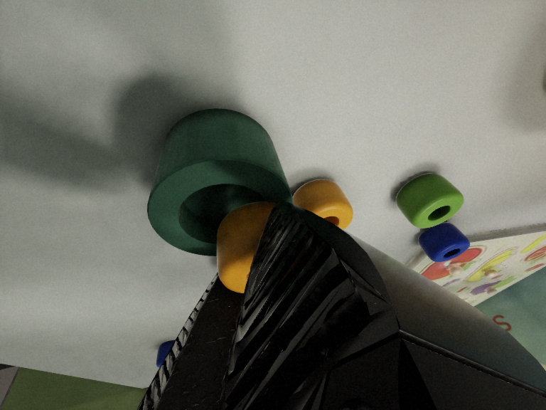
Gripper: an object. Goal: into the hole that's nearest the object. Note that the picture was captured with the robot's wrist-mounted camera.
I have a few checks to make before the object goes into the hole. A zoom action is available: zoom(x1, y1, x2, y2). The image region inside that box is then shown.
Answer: zoom(90, 60, 350, 320)
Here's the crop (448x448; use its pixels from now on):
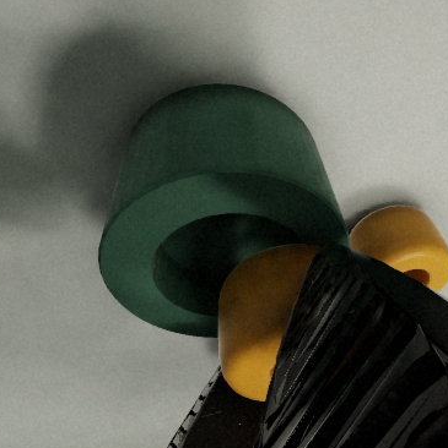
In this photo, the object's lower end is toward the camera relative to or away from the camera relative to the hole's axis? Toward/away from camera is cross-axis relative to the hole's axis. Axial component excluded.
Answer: Away
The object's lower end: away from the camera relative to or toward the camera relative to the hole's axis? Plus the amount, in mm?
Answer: Away, 6.2 mm
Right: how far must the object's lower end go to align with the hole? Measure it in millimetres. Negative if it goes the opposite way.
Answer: -10.1
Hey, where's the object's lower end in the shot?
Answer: x=288, y=285
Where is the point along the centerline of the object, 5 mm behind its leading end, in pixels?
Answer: x=291, y=305
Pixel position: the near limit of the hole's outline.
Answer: x=221, y=213
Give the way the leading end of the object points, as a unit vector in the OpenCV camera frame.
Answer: [-0.18, -0.72, 0.67]
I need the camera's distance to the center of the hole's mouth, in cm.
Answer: 7.6 cm
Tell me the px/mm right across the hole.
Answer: 5.4
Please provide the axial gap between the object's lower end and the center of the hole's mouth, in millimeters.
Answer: 0.2 mm
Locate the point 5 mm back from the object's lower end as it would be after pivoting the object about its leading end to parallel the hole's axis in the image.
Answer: x=291, y=305
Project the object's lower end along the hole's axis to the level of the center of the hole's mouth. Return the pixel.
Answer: x=288, y=285
